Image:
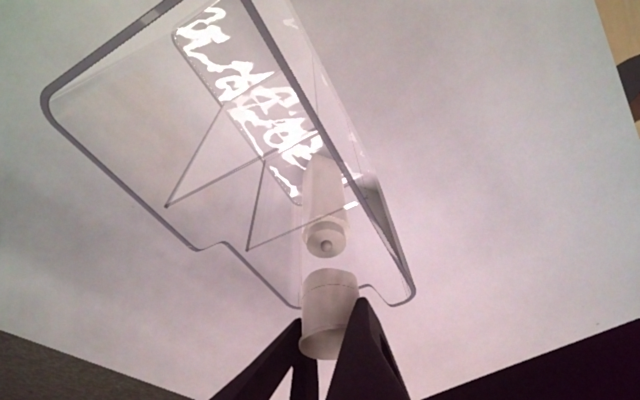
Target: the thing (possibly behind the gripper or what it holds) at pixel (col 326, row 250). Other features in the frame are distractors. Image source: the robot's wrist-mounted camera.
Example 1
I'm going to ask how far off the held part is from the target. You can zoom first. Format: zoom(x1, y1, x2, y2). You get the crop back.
zoom(250, 220, 400, 370)
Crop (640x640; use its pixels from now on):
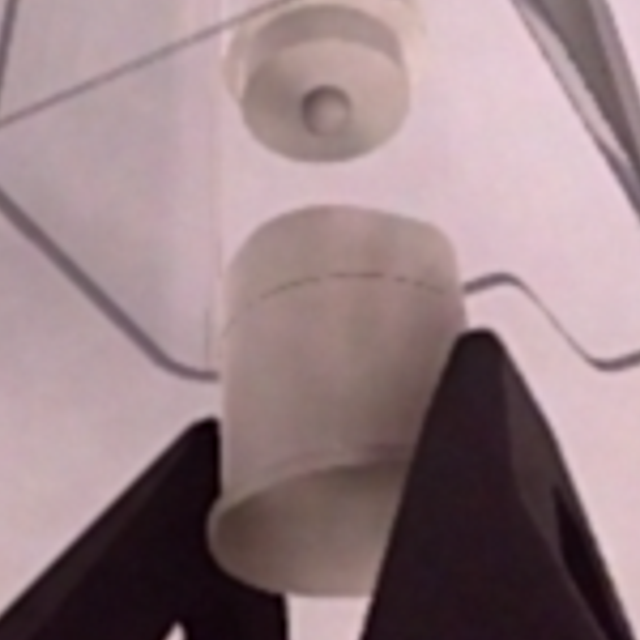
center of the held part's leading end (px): (338, 275)
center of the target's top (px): (327, 128)
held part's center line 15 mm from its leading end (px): (351, 415)
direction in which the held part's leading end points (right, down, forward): [-0.06, -0.67, 0.74]
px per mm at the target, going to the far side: 6.5

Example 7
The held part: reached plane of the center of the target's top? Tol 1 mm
no
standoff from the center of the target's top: 18 mm
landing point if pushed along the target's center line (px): (328, 146)

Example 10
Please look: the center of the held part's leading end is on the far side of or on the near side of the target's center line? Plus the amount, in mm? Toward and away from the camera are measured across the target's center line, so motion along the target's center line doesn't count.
3 mm to the far side

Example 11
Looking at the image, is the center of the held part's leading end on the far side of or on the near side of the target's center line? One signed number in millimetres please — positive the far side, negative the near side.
+3

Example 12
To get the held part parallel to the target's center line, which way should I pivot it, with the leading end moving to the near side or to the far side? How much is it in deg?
6 degrees to the far side

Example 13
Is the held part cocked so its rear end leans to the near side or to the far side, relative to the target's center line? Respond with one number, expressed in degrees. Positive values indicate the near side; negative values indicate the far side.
-6
